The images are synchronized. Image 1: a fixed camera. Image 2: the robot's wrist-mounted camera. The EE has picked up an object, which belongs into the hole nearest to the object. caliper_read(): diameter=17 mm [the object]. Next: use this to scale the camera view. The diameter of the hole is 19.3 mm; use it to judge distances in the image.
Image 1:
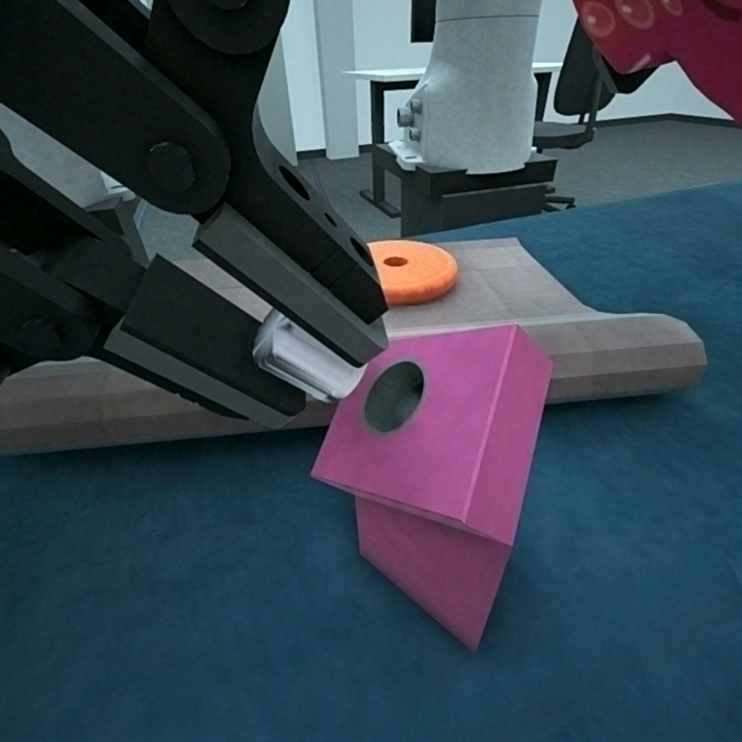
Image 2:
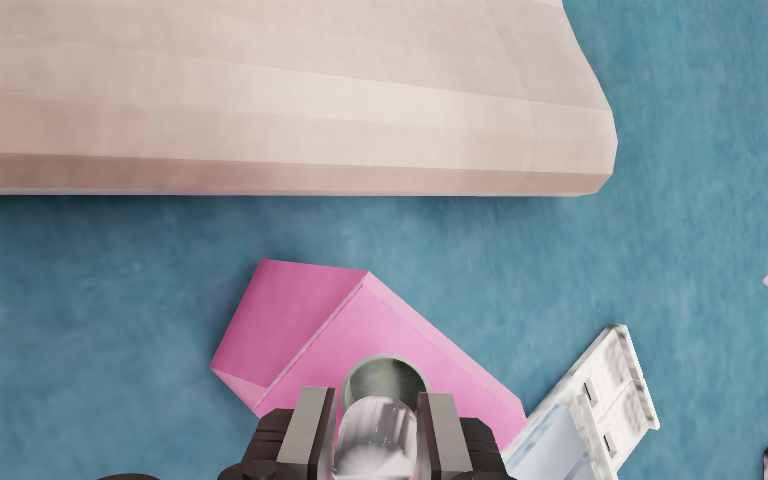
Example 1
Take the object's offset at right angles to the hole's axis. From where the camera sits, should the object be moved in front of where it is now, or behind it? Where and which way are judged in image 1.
behind
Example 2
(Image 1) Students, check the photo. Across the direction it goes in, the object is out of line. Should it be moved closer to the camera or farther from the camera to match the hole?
Farther
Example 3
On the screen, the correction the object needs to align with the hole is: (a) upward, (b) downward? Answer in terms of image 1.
(a) upward
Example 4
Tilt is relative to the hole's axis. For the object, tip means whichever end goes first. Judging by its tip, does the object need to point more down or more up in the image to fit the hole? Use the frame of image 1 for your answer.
down
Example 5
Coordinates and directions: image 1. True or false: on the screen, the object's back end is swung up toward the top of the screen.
False
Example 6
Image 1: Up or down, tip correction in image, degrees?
Down 3°
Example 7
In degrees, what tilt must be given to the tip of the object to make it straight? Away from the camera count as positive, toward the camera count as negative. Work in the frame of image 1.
-3°
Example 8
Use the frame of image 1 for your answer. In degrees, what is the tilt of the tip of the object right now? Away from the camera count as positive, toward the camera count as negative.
+3°
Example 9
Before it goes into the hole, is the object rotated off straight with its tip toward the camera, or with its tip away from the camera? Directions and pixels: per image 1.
It's rotated with its tip away from the camera.
